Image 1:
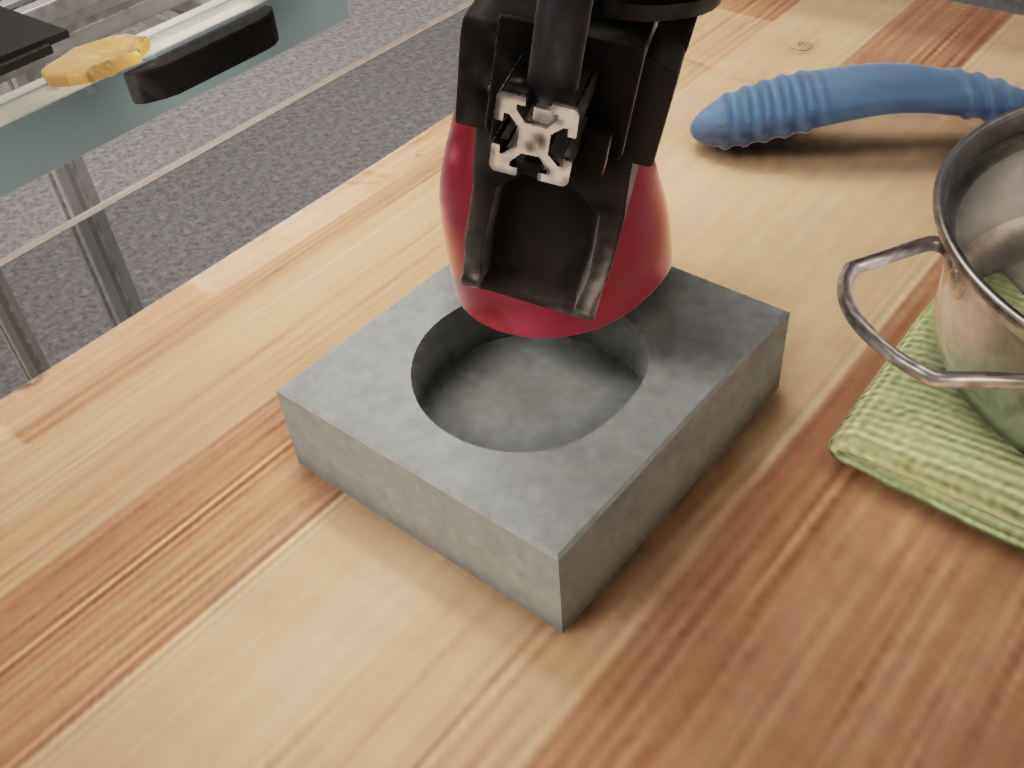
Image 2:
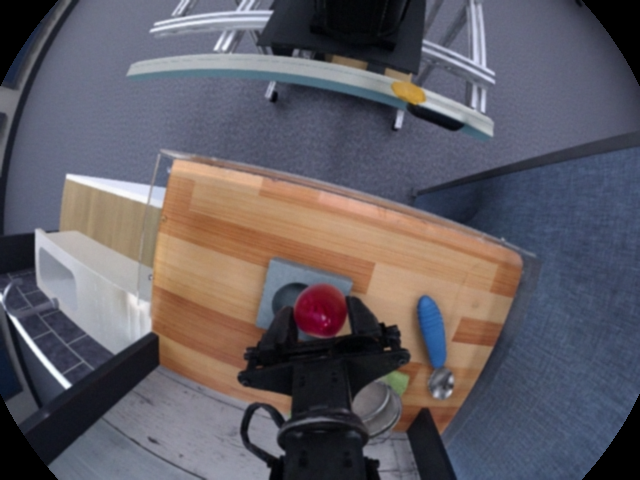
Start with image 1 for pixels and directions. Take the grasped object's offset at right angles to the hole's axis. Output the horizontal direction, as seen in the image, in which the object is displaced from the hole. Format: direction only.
right

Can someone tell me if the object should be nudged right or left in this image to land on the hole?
It should be nudged left.

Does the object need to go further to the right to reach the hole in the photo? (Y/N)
N

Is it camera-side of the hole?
No.

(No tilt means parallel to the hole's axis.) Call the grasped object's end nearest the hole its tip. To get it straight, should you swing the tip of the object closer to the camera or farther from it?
farther

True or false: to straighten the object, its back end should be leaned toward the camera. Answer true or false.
true

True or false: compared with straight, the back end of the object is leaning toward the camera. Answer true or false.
false

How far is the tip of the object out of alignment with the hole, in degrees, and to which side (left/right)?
5 degrees, right

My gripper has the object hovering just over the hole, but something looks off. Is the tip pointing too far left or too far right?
Too far right.

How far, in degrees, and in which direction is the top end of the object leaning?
5° to the left
